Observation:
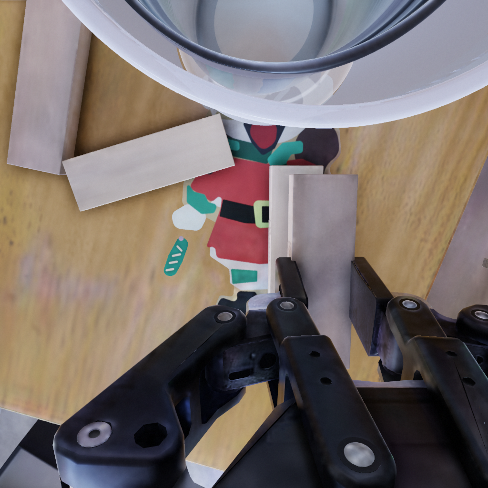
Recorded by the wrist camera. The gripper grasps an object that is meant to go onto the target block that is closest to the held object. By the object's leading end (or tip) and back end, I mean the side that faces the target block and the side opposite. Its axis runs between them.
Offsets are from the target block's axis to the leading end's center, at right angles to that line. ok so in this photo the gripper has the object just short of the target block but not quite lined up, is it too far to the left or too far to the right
too far to the right

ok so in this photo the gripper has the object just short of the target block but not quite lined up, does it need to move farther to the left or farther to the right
farther to the left

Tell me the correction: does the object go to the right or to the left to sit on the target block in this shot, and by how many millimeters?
To the left, 4.4 millimeters

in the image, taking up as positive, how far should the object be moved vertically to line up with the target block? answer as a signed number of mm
+4.2 mm
